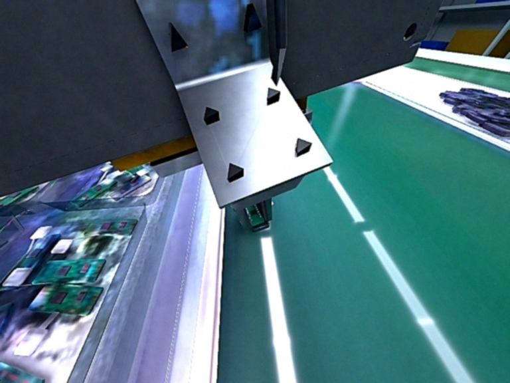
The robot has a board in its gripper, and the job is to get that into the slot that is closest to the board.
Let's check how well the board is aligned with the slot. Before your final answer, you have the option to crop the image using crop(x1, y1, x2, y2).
crop(200, 180, 300, 280)
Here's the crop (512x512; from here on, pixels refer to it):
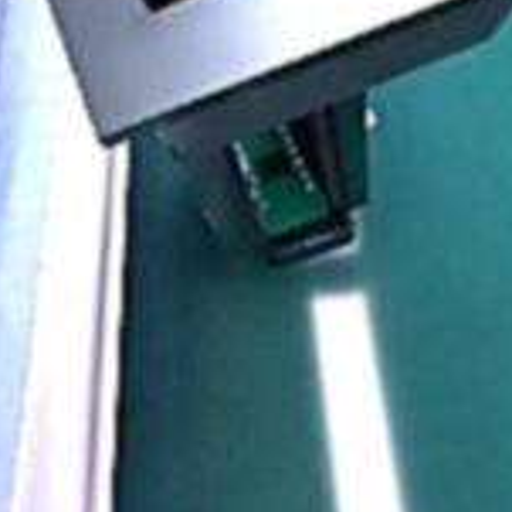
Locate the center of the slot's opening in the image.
[279, 165]
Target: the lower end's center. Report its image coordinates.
[269, 158]
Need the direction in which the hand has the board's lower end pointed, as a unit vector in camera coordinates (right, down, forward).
[0.18, 0.69, 0.70]
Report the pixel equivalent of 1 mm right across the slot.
5.8
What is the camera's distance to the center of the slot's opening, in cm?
14.6 cm
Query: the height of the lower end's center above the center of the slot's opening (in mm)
5.8
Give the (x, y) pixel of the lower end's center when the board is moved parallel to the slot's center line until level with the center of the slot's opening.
[269, 180]
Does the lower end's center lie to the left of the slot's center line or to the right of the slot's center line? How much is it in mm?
1.6 mm left
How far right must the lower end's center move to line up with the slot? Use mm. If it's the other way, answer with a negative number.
1.6
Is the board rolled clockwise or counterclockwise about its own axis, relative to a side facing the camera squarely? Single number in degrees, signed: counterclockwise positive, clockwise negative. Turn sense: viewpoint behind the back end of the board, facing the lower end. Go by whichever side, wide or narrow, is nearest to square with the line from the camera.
6
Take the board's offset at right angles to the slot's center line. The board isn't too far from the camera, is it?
No, it isn't.
